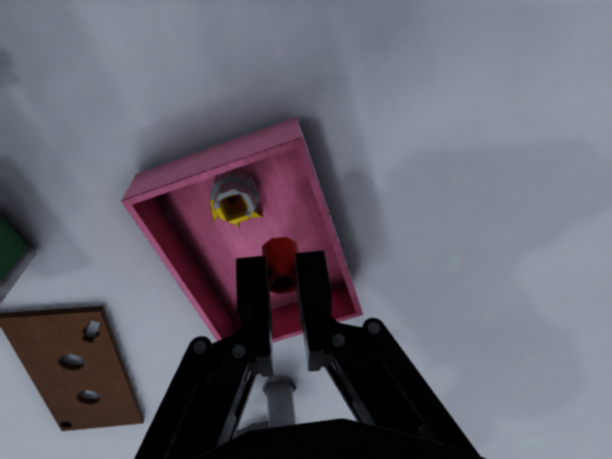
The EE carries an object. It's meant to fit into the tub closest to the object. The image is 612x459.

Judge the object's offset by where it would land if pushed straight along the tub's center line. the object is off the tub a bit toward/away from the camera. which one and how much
toward, 27.9 mm
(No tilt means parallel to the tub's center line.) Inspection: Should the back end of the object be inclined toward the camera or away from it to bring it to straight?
The back end should be inclined 16° toward the camera.
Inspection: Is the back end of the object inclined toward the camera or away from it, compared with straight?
The back end is inclined 16° away from the camera.
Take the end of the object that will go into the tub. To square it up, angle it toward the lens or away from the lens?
Away from the lens
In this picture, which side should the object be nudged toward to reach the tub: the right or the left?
It should be nudged toward the left.
